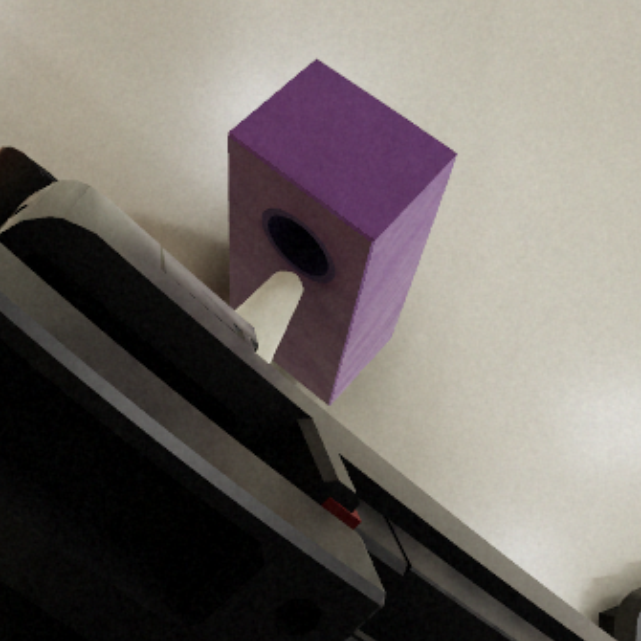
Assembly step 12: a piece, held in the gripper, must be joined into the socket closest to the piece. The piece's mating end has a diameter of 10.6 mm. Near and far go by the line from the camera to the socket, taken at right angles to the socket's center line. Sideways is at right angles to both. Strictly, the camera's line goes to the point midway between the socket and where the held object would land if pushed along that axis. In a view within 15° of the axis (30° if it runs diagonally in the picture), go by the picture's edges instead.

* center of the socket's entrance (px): (297, 246)
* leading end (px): (292, 277)
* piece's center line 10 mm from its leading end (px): (268, 311)
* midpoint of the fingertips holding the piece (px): (170, 430)
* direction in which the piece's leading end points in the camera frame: [0.45, -0.56, 0.69]
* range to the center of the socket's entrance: 16.7 cm
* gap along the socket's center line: 4.3 mm
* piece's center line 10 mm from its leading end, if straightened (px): (257, 312)
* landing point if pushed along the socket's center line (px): (307, 263)

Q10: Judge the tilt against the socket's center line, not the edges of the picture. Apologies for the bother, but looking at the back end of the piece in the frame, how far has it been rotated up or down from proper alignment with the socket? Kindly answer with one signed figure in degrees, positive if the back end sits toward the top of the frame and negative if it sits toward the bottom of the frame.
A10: -7°

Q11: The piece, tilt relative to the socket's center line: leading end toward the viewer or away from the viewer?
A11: away

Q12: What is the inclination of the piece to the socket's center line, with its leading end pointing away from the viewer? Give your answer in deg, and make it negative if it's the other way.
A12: 17

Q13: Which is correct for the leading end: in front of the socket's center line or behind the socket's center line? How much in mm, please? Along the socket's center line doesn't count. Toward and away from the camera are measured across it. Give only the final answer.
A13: behind, 2.4 mm

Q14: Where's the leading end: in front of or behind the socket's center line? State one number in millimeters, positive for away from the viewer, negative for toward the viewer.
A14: 2.4
